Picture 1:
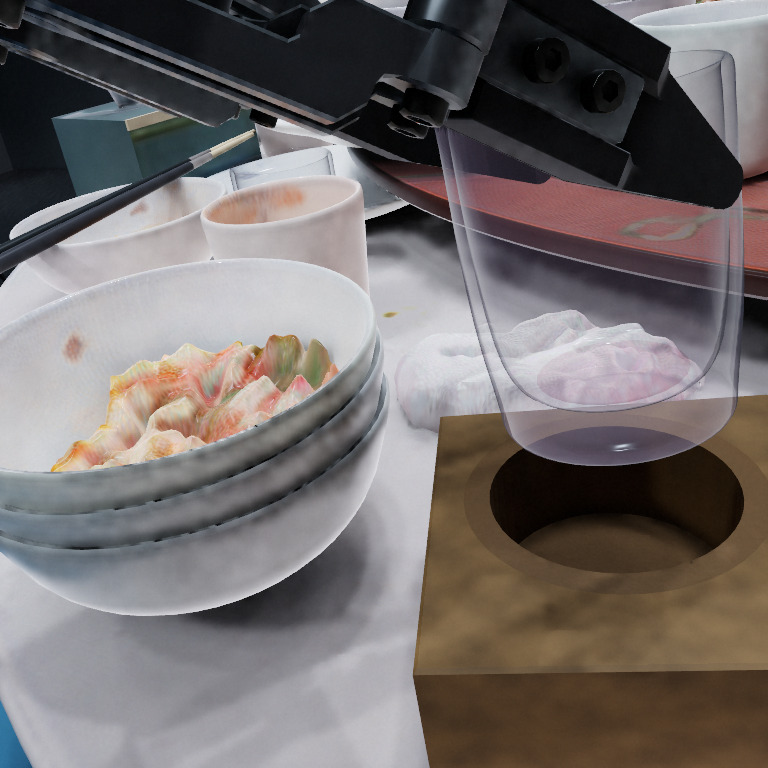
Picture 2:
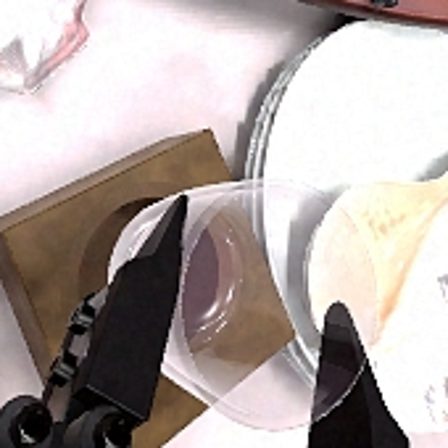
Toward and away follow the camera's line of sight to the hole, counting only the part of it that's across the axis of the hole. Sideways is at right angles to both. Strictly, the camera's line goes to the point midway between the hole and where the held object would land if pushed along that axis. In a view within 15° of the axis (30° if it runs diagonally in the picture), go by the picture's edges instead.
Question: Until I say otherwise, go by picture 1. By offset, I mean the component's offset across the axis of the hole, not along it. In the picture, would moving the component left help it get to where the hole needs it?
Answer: Yes

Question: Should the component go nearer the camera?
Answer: Yes

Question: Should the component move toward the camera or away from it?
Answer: toward

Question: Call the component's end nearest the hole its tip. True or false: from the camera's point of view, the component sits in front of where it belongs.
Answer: False

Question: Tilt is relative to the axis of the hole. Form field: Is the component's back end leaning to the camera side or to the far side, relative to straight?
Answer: The back end leans 3° to the far side.

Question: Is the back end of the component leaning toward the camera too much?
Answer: No

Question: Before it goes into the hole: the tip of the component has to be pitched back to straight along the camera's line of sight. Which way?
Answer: Away from the lens

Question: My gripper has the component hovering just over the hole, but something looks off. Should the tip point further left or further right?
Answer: Further left.
